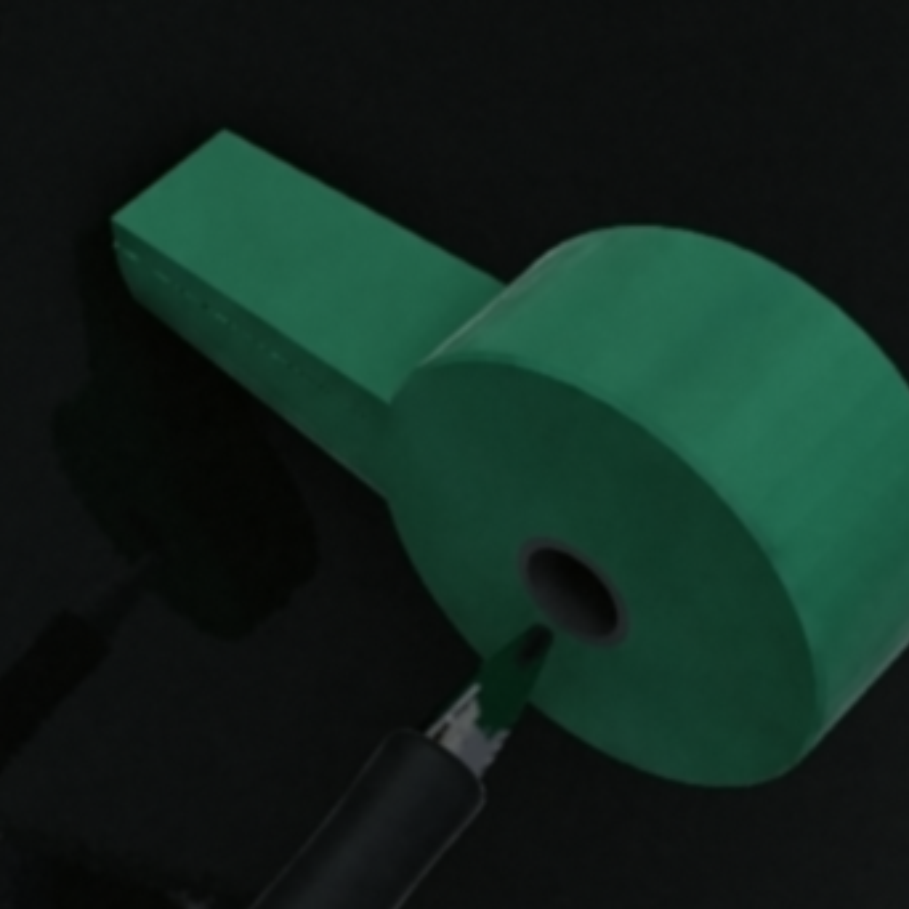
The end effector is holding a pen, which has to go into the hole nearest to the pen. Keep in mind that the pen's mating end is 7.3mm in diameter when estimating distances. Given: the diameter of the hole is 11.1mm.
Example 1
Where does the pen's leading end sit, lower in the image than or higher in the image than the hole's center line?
lower
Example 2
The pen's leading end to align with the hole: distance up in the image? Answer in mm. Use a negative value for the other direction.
1
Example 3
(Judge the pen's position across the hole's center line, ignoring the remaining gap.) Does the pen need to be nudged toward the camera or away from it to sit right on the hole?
Toward it
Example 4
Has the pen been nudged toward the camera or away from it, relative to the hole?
Away from it
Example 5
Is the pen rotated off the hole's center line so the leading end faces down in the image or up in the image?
up
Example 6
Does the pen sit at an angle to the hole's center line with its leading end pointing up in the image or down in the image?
up
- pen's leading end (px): [544, 630]
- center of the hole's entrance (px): [571, 593]
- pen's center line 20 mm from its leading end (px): [428, 778]
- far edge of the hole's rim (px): [551, 612]
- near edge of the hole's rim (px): [592, 572]
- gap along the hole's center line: 2 mm
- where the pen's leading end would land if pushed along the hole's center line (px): [559, 616]
